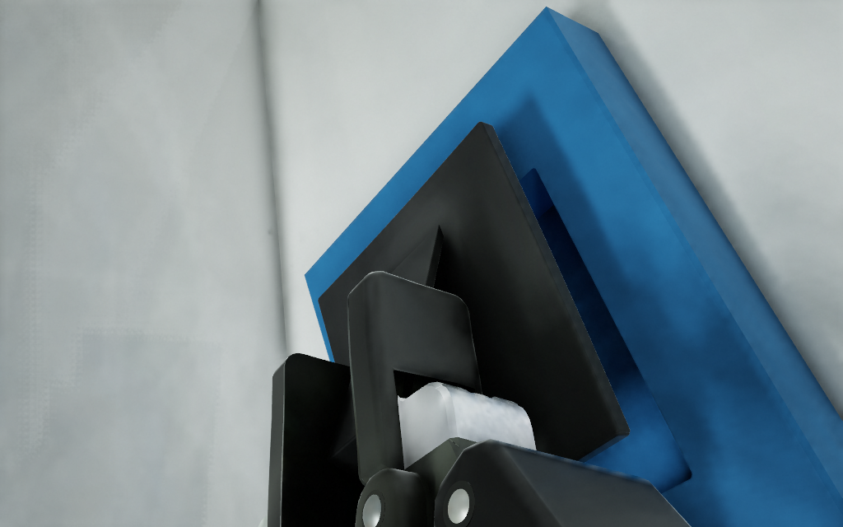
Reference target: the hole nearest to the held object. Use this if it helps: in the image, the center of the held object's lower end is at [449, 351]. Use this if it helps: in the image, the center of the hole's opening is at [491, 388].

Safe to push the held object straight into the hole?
Not yet. Swing the held object's rear end 3° nearer to the camera, pivoting on its leading end. Move the held object 7.4 mm toward the bottom of the picture. Then push it straight in.

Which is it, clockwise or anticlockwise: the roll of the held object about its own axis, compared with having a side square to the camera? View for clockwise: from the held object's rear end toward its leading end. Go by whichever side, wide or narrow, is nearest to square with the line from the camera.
anticlockwise

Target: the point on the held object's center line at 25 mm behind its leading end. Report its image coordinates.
[348, 343]

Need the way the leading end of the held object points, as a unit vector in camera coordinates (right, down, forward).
[0.77, 0.13, 0.62]

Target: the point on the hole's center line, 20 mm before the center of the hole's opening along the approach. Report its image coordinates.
[422, 388]

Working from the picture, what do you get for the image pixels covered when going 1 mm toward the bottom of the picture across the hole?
4.7

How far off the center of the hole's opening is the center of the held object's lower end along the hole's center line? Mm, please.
12.5 mm

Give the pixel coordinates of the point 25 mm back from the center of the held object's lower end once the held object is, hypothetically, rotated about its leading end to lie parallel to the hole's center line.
[351, 347]

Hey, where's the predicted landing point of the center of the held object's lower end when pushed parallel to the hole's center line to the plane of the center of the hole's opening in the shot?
[490, 353]
